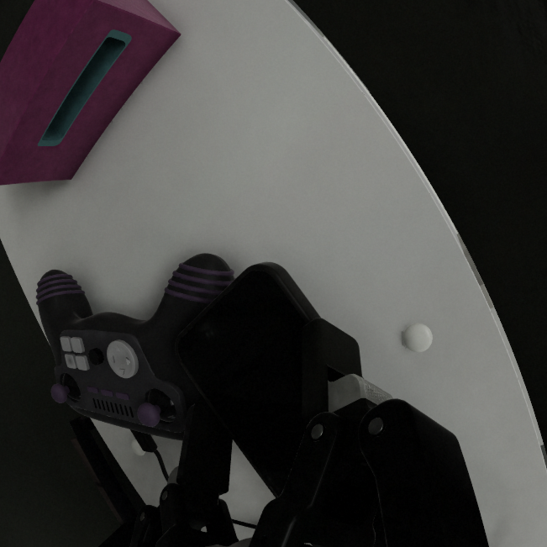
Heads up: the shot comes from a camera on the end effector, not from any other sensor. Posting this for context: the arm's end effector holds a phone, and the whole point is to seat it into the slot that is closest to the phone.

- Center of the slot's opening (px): [80, 92]
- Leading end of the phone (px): [214, 302]
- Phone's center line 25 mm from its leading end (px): [249, 352]
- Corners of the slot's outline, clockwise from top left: [107, 36], [128, 42], [60, 140], [41, 140]
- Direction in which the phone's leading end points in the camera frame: [-0.57, -0.81, 0.11]
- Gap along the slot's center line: 136 mm
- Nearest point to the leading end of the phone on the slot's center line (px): [221, 300]
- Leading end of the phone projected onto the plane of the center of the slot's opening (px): [71, 87]
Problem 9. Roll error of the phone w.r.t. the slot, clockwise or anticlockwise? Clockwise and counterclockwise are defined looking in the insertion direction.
Anticlockwise
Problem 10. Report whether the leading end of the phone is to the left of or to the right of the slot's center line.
Left
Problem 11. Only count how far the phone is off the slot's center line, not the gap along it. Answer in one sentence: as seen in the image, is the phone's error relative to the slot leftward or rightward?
Its error is leftward.
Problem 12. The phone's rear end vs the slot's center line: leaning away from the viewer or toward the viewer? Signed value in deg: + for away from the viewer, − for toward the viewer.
-5.1
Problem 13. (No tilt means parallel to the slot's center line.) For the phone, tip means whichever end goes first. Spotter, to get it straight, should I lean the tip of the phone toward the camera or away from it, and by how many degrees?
Toward the camera, 5.1°
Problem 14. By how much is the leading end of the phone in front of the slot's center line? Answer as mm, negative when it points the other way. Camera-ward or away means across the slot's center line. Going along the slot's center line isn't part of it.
8
